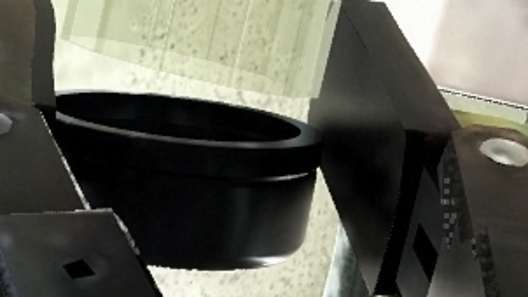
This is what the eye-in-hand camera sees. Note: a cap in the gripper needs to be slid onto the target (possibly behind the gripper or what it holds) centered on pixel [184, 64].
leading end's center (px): [172, 114]
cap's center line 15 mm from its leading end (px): [160, 225]
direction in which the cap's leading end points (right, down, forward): [0.10, -0.99, -0.06]
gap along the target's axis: 7 mm
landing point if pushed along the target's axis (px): [184, 64]

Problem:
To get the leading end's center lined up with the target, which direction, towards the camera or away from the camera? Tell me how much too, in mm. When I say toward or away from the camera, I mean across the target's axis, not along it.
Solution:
Hard to tell from this view: somewhere between 9 mm towards and 3 mm away. A closer look or another angle would help.

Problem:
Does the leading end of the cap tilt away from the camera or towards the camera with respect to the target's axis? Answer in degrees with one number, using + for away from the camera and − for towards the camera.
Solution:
-2

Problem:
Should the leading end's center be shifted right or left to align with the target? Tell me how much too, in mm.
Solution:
0 mm

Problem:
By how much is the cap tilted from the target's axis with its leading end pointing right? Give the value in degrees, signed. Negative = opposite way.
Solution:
-7
